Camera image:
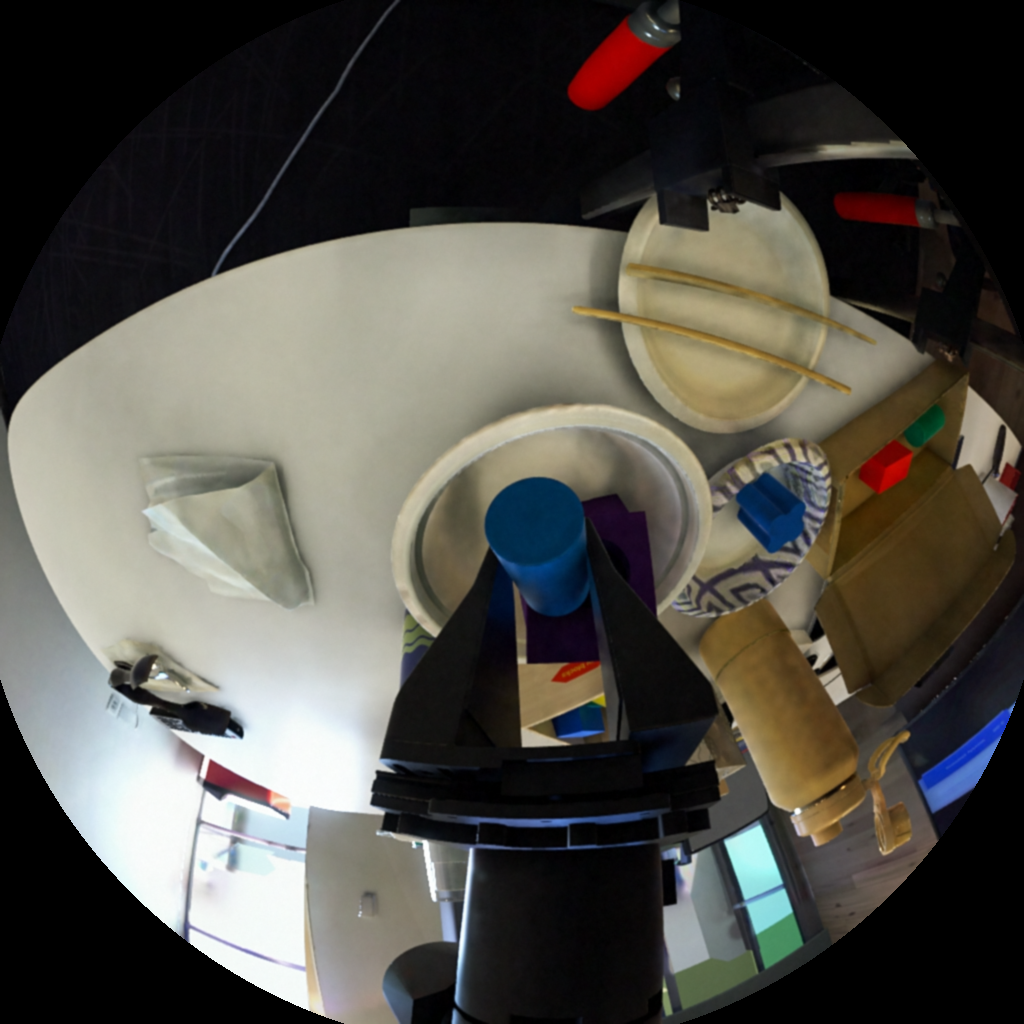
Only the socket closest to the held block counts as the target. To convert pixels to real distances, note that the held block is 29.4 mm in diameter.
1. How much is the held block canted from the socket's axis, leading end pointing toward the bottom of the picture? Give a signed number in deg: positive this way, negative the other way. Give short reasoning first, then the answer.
Leading end at (555, 583)
50 mm back along its center line: (537, 531)
If it were straight, that would be at (543, 549)
The difference has a component of 18.0 px toward the top of the picture
At about 3.1 px/mm, that's 18.0 / 3.1 = 5.8 mm
Its tail end leans asin(5.8 / 50) = 7° that way, so its leading end points toward the bottom of the picture
=> 7
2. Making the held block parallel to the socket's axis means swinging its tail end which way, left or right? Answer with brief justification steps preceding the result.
Leading end at (555, 583)
50 mm back along its center line: (537, 531)
If it were straight, that would be at (543, 549)
The difference has a component of 4.9 px left
At about 3.26 px/mm, that's 4.9 / 3.26 = 1.5 mm
Its tail end leans asin(1.5 / 50) = 2° that way, so its leading end points right
=> right
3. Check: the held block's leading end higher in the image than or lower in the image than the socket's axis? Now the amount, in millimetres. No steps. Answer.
lower, 4.7 mm
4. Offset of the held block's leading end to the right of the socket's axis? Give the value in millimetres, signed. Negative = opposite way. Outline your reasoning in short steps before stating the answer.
Leading end at (555, 583), socket at (594, 572)
Gap along the axis ≈ 3.4 mm
Pushed straight in, it lands at (556, 585)
Its miss has a component of 38.9 px left
Scale that way ≈ 2.28 px/mm
Offset = 38.9 / 2.28 = 17.1 mm
=> -17.1
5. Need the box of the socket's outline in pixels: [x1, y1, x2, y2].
[558, 538, 630, 608]
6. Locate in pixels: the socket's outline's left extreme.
(558, 574)
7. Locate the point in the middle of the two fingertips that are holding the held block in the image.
(547, 535)
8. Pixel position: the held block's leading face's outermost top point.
(554, 552)
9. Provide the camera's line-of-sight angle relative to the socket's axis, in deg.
14°
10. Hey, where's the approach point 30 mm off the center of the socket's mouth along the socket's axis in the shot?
(596, 552)
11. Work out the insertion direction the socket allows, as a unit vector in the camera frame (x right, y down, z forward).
[0.19, 0.39, 0.90]
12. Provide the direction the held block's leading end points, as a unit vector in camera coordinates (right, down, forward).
[0.21, 0.49, 0.84]
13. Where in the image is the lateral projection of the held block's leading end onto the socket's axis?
(594, 570)
